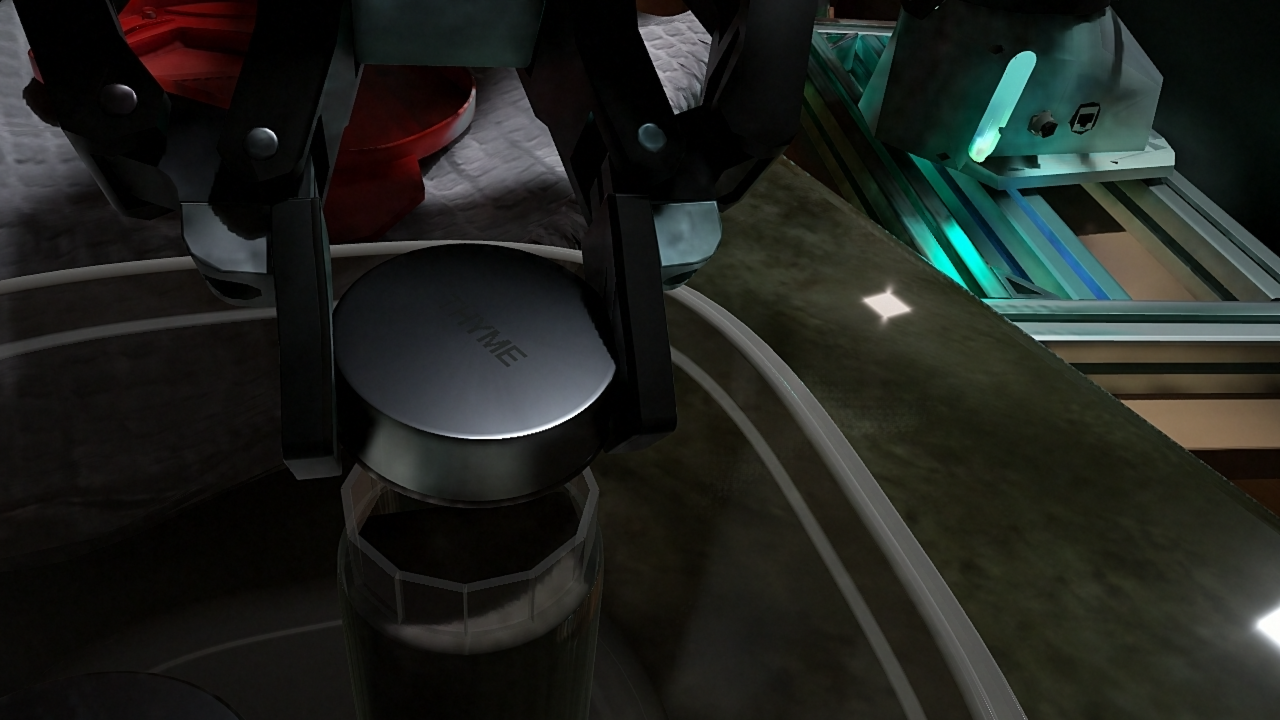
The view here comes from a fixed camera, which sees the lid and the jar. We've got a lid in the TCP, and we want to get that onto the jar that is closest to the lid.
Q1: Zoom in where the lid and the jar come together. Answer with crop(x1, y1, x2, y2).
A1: crop(160, 170, 710, 720)
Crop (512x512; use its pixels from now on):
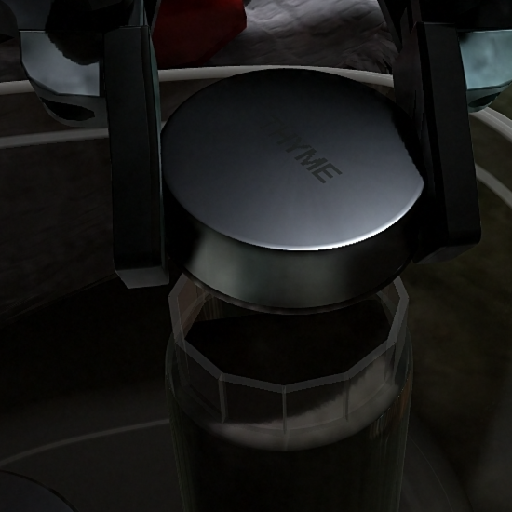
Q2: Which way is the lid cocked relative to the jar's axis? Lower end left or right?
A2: left
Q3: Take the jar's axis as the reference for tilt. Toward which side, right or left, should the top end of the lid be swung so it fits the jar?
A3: left
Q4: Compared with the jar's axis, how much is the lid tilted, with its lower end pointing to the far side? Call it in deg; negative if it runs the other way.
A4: 7
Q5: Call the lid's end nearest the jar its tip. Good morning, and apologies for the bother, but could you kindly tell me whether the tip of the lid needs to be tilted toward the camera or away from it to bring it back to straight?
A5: Toward
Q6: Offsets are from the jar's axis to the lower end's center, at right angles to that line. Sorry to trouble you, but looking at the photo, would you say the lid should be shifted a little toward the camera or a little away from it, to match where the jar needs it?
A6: toward
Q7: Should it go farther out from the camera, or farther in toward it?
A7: Farther in toward the camera, 16.3 mm.
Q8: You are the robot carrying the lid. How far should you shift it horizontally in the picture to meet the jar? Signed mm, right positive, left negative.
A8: -0.7 mm
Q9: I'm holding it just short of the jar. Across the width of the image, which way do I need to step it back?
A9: To the left.
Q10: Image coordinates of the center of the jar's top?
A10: [290, 297]
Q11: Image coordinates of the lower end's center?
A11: [293, 209]
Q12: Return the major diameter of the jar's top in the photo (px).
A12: 238
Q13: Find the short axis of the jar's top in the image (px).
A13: 170
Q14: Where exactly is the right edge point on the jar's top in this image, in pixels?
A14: [408, 292]
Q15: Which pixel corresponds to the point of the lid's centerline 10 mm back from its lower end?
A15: [296, 168]
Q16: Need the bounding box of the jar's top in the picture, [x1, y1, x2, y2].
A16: [170, 219, 407, 391]
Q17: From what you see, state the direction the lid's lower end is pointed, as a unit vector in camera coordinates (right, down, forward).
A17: [-0.16, 0.71, 0.69]
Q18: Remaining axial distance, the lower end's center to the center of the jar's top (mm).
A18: 4.4 mm
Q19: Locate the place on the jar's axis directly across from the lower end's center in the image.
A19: [290, 277]
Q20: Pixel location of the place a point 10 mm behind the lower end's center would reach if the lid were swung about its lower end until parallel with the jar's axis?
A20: [293, 163]
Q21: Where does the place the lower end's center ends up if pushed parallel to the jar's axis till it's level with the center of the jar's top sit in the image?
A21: [293, 229]
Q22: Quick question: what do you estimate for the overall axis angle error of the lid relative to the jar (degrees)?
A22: 7
